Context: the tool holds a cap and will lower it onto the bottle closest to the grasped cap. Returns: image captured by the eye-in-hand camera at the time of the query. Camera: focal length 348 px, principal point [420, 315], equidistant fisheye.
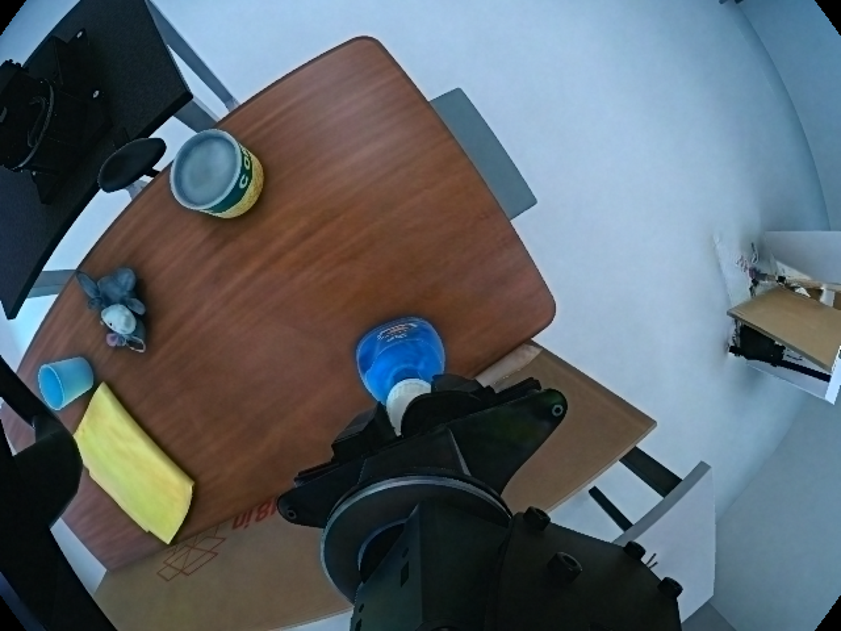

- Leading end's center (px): [413, 403]
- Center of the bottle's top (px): [409, 391]
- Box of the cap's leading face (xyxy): [387, 378, 438, 428]
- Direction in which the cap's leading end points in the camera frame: [0.00, 0.06, 1.00]
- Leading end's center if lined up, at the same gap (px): [414, 408]
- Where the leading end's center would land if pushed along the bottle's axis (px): [408, 386]

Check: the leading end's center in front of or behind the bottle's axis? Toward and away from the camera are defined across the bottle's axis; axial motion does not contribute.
In front

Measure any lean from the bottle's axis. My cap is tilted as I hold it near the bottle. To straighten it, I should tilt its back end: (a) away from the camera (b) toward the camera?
a

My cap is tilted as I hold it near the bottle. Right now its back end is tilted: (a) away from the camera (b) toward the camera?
b
